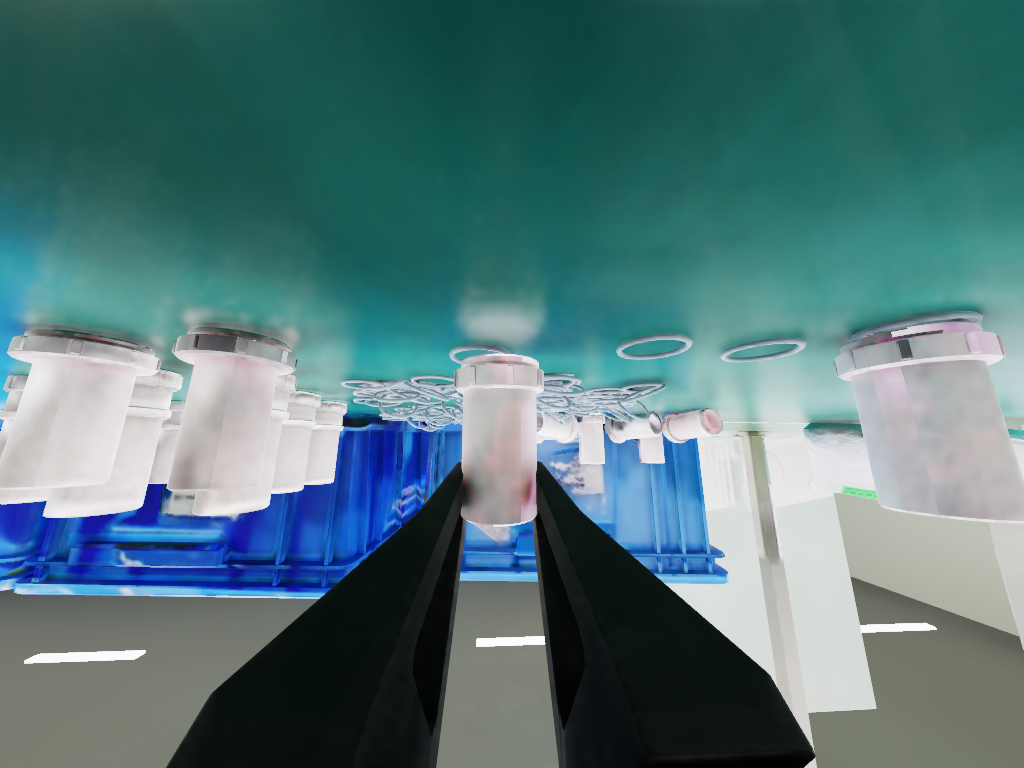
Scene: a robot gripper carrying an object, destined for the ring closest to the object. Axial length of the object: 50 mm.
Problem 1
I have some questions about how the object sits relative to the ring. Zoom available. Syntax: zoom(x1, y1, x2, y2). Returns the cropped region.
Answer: zoom(370, 310, 640, 580)
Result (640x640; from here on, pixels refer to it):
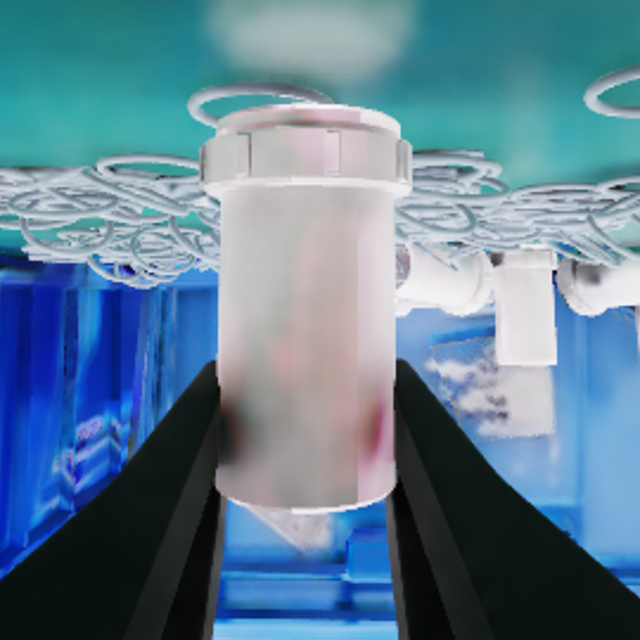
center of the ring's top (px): (262, 115)
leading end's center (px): (308, 123)
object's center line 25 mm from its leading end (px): (307, 297)
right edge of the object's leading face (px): (399, 124)
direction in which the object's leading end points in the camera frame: [0.00, -0.99, 0.13]
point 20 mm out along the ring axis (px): (259, 237)
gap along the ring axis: 4.6 mm
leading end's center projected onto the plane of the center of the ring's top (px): (309, 93)
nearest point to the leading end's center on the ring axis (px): (261, 142)
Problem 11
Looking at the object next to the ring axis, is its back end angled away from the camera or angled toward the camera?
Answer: away
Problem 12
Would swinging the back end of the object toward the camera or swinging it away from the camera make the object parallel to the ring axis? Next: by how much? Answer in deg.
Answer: 4° toward
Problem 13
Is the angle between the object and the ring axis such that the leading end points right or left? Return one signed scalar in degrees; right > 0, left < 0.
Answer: 0
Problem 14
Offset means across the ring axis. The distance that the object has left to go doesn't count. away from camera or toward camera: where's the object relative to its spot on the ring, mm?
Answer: toward camera, 11.8 mm
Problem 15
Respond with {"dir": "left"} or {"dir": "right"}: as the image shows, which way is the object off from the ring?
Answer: {"dir": "right"}
